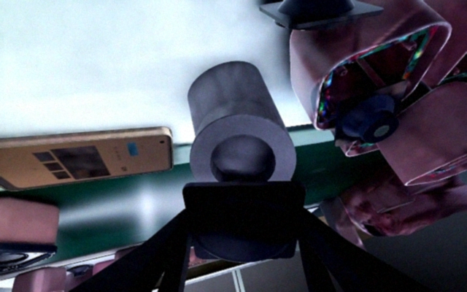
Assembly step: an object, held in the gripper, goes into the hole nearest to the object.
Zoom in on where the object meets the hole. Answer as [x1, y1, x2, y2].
[150, 110, 310, 270]
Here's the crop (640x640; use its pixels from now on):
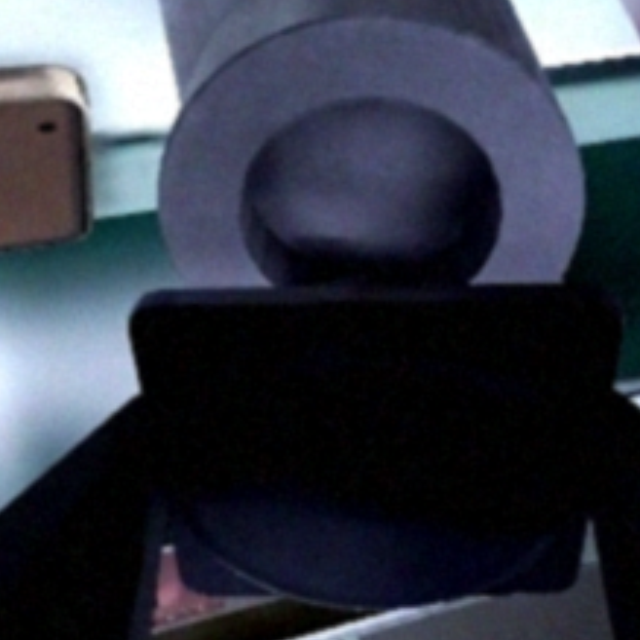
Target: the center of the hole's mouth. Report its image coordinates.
(369, 216)
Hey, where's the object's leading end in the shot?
(372, 347)
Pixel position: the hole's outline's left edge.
(237, 220)
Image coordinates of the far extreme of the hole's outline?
(372, 322)
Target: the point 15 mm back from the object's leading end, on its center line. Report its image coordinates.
(375, 434)
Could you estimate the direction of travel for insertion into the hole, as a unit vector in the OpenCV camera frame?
[0.02, -0.46, 0.89]
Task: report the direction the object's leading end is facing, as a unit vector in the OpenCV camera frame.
[0.02, -0.53, 0.85]
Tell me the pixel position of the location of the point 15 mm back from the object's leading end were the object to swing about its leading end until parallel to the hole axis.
(375, 428)
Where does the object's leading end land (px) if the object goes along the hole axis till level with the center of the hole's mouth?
(369, 231)
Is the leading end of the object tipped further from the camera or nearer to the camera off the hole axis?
Nearer
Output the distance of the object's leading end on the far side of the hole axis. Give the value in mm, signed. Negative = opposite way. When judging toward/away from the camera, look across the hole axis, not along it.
3
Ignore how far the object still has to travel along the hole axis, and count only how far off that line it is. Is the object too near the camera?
No
